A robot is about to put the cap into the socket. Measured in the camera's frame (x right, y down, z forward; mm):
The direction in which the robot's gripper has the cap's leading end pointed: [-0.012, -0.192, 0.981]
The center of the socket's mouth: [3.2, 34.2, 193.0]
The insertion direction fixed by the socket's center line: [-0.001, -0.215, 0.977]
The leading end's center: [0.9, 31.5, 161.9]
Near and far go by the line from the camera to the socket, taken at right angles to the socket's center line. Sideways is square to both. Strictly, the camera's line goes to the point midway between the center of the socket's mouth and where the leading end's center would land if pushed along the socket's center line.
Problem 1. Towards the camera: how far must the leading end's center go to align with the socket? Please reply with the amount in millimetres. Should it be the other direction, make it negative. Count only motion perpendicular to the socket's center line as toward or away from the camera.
-9.3
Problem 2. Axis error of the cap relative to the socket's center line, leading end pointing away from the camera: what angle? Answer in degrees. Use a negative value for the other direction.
1
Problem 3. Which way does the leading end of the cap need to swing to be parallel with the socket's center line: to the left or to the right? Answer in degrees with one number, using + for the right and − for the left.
1
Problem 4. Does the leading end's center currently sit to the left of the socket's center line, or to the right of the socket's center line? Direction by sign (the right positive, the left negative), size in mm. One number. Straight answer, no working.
-2.0
